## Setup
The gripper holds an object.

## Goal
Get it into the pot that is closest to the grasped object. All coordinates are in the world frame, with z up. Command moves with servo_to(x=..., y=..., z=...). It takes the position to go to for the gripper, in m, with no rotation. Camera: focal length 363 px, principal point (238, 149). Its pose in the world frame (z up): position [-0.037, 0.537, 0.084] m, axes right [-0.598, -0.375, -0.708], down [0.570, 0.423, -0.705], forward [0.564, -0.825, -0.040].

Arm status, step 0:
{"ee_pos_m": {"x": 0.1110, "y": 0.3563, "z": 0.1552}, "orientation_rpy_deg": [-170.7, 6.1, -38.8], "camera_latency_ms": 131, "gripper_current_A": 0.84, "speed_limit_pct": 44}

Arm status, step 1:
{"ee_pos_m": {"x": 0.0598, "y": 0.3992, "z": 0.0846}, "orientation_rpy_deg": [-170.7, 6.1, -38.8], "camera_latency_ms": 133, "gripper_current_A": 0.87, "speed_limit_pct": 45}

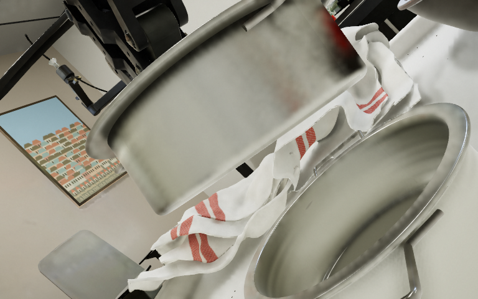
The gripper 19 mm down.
servo_to(x=0.0598, y=0.3992, z=0.0656)
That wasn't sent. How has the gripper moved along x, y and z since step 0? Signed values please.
{"x": -0.0512, "y": 0.0429, "z": -0.0706}
